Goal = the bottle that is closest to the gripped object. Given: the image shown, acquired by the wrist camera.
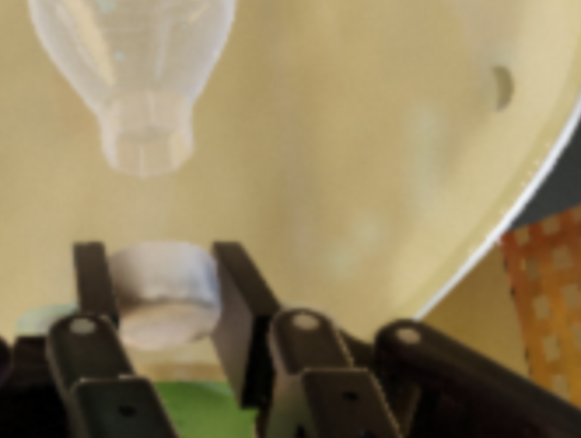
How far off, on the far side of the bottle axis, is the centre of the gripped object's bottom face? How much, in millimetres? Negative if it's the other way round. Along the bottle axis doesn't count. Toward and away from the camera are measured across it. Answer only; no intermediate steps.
4
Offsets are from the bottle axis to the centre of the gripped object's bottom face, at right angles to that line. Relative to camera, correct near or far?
Near
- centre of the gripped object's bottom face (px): (156, 270)
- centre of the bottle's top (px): (148, 150)
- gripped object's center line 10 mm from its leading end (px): (159, 309)
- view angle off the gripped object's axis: 61°
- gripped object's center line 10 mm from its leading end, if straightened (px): (158, 310)
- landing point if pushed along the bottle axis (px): (147, 159)
